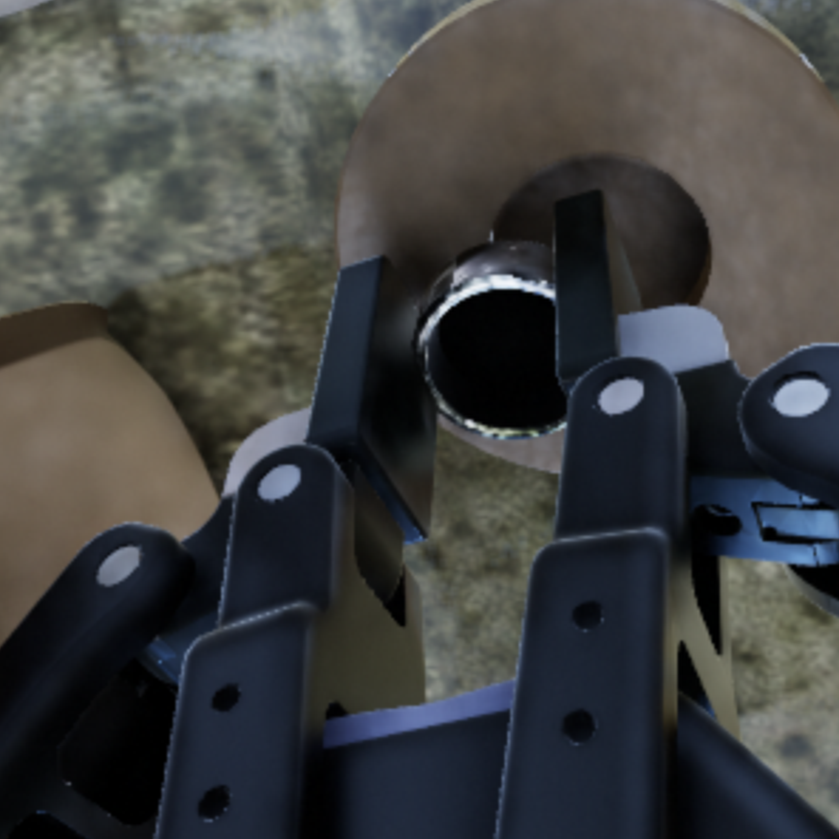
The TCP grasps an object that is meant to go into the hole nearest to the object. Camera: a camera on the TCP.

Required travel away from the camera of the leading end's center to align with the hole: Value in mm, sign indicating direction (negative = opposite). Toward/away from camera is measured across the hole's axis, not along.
-10.6

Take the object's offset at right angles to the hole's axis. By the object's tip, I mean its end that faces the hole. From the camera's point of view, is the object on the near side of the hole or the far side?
The far side.

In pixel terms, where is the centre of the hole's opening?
(599, 261)

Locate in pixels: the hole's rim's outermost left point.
(488, 248)

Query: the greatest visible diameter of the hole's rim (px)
223

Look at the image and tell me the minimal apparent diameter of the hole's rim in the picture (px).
204

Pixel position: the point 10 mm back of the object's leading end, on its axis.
(509, 358)

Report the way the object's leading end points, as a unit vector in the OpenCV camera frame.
[0.01, -0.54, 0.84]

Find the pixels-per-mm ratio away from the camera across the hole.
6.1

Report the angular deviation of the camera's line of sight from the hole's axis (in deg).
24

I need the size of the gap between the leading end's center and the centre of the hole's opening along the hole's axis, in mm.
2.7

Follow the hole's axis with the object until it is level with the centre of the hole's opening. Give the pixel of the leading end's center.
(514, 314)

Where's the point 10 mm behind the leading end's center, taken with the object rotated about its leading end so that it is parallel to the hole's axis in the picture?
(507, 355)
